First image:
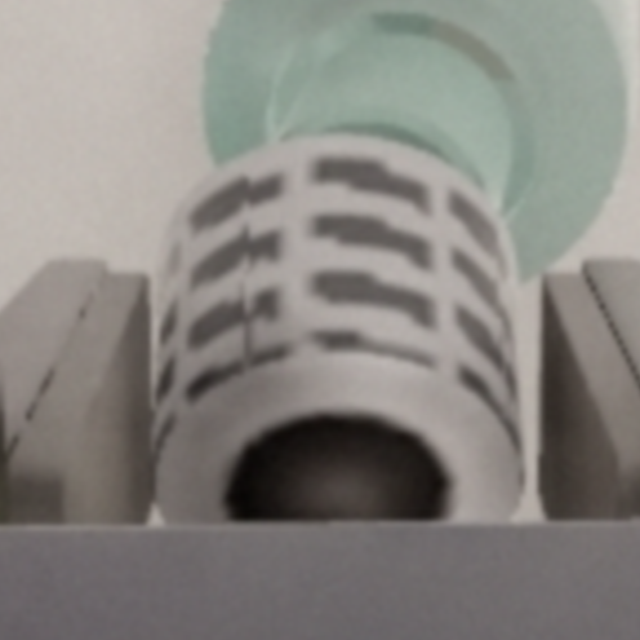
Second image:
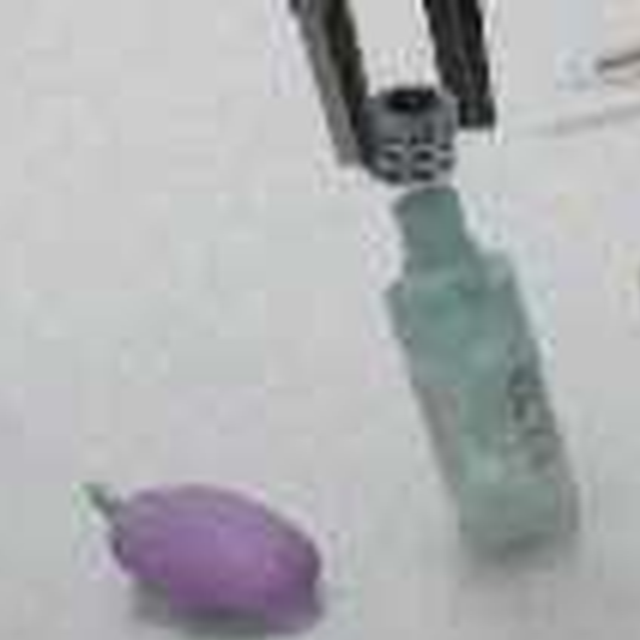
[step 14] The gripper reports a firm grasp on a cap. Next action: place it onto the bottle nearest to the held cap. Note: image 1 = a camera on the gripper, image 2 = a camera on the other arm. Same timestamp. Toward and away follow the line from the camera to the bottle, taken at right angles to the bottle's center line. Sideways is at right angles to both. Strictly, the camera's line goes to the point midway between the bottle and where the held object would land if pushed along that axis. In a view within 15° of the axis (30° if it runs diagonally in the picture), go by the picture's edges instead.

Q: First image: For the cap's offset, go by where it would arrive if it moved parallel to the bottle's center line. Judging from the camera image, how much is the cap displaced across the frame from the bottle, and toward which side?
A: 0.7 mm toward the left
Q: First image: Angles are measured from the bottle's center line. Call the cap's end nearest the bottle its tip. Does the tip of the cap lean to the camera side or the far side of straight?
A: It leans to the camera side, by 13°.
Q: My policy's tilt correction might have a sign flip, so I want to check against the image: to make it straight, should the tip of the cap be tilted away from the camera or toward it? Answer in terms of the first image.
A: The tip should be tilted away from the camera.
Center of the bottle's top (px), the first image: (369, 222)
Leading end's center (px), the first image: (336, 280)
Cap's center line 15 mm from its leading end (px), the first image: (338, 412)
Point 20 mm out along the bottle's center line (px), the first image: (332, 318)
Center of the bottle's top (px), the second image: (423, 197)
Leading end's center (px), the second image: (410, 164)
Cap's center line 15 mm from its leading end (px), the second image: (411, 123)
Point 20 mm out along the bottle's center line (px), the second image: (406, 140)
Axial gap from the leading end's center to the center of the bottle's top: 12.0 mm
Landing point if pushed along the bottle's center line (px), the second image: (421, 198)
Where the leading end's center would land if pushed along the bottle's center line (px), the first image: (359, 225)
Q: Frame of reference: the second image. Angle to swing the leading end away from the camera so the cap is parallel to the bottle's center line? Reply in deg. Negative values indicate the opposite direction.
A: -13
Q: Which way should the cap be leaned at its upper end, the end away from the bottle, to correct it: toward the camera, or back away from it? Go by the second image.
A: Back away from it
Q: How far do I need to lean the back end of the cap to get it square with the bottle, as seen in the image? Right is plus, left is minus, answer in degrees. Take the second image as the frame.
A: -14°
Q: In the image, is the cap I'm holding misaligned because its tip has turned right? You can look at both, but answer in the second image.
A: No
